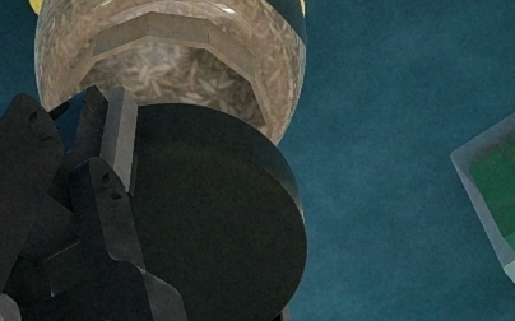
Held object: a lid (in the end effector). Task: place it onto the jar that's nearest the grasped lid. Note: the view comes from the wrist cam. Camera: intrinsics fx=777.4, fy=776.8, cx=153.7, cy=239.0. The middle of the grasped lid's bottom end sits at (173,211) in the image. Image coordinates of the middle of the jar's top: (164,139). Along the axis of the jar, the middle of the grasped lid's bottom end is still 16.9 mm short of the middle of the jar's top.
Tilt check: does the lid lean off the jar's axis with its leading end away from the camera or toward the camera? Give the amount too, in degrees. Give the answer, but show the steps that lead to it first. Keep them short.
If it were straight, the lid would be seen about 35° from end-on
It's seen about 36° from end-on
Its tail end leans 36 - 35 = 1° away from the camera, so its leading end points toward the camera
=> 1 degree toward
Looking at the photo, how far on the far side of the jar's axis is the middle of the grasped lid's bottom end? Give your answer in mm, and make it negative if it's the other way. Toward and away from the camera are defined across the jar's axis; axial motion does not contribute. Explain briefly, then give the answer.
Leading end at (173,211), jar at (164,139)
Gap along the axis ≈ 16.9 mm
Pushed straight on, it lands at (175,175)
Its miss has a component of 35.6 px away from the camera
Scale that way ≈ 3.24 px/mm
Offset = 35.6 / 3.24 = 11.0 mm
=> 11.0
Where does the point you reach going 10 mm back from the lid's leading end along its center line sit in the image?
(171,236)
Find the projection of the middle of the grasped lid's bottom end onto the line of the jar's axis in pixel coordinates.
(161,174)
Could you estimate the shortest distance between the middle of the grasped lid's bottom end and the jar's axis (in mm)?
11.5
